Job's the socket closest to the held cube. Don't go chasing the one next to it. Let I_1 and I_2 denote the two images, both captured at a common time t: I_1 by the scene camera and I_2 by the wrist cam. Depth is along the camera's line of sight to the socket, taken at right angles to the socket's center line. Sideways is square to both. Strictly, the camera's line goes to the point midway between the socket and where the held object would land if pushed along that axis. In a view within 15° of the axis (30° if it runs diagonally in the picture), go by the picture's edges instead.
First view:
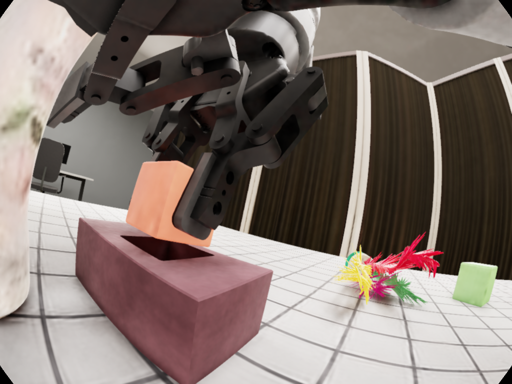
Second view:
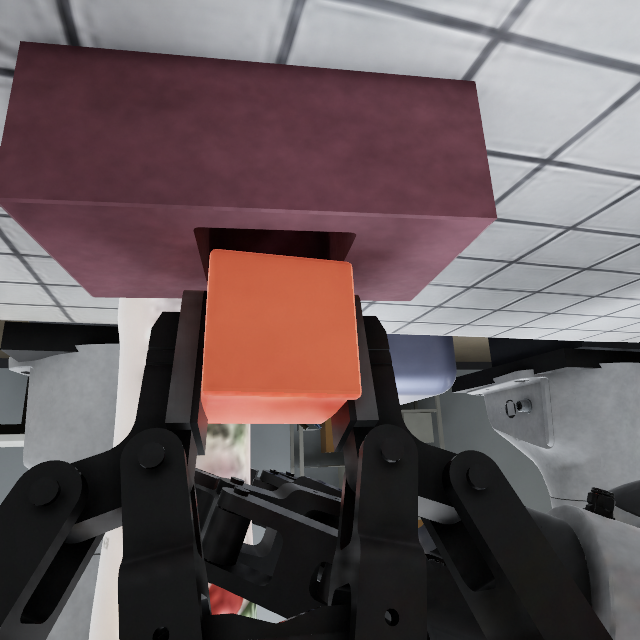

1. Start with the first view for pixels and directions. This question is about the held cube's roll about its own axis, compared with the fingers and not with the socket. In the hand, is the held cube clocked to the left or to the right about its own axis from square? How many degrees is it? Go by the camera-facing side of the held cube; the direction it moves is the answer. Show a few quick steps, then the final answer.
Across its leading end, its midline runs from (137, 229) to (189, 240)
Square in the fingers, that would run from (139, 230) to (187, 239)
So it's rolled about 6° to the left
Answer: 6° left
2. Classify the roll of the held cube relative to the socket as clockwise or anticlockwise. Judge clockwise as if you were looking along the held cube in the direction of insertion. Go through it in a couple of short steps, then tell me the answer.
Across its leading end, its midline runs from (137, 229) to (189, 240)
Matched to the socket, that would run from (139, 230) to (187, 239)
So it's rolled about 7° clockwise
Answer: Clockwise
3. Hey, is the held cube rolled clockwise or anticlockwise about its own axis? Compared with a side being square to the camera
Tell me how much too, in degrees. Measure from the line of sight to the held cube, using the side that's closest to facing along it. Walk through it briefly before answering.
Across its leading end, its midline runs from (137, 229) to (189, 240)
Square to the camera, that would run from (134, 226) to (197, 243)
So it's rolled about 36° anticlockwise
Answer: 36° anticlockwise
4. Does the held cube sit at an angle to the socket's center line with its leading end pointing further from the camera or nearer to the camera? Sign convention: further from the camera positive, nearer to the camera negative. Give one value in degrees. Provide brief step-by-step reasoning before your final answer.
If it were straight, the held cube would be seen about 79° from end-on
It's seen about 84° from end-on
Its rear end leans 84 - 79 = 5° further from the camera, so its leading end points nearer to the camera
Answer: -5
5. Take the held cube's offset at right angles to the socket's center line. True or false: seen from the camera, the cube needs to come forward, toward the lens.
False
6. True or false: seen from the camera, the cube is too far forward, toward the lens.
True
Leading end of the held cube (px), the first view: (165, 235)
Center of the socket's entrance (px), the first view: (166, 246)
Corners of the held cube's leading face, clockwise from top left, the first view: (124, 221), (172, 233), (210, 248), (154, 238)
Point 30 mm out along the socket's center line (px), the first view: (177, 192)
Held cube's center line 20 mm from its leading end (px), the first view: (175, 199)
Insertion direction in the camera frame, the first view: [-0.20, 0.98, -0.10]
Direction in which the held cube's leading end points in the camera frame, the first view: [-0.23, 0.95, -0.20]
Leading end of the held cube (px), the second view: (272, 286)
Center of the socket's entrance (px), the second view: (273, 263)
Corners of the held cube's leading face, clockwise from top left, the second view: (210, 246), (353, 260), (318, 315), (205, 307)
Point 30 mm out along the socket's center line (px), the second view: (274, 369)
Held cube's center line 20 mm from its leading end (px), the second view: (272, 354)
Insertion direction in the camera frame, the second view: [-0.04, -0.96, 0.28]
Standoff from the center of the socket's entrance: 6.2 mm
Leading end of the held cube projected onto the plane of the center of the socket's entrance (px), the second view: (272, 265)
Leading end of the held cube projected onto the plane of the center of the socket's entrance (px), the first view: (164, 246)
